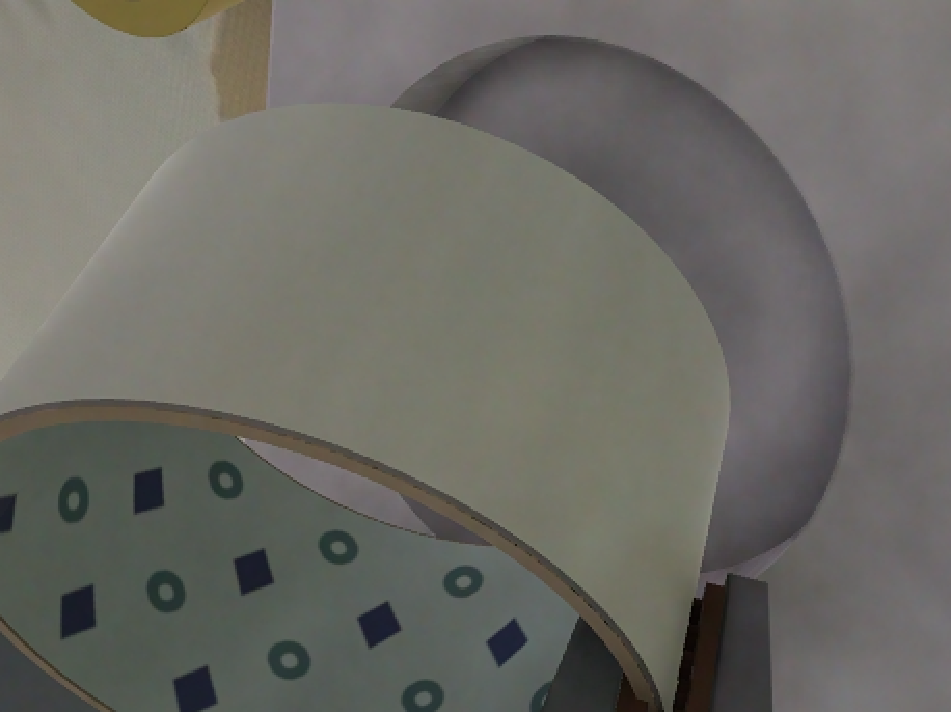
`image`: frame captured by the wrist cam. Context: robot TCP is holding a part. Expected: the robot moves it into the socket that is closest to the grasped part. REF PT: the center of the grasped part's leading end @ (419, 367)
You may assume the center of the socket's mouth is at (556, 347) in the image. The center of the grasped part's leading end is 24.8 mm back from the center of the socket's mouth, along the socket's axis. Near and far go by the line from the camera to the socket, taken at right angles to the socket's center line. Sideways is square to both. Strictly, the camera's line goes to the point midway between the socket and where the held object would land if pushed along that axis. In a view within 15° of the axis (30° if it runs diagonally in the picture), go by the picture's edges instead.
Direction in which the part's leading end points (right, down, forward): [0.26, -0.73, 0.64]
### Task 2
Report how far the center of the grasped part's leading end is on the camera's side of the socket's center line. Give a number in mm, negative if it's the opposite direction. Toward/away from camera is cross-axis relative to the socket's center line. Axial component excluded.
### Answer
-3.4
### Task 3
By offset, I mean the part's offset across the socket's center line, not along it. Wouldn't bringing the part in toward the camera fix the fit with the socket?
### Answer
Yes
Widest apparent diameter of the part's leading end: 632 px
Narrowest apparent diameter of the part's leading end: 407 px
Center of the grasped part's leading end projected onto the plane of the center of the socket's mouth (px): (520, 319)
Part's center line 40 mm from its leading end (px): (306, 628)
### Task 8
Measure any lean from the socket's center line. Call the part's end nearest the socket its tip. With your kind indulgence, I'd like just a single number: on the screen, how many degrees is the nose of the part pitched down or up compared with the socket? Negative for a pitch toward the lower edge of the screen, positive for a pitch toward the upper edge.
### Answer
+30.4°
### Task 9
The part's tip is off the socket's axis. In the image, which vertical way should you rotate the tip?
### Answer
Down
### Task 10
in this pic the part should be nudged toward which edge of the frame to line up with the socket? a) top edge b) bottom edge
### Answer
b
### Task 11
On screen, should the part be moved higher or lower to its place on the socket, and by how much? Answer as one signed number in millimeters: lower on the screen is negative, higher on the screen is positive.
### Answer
-5.9 mm
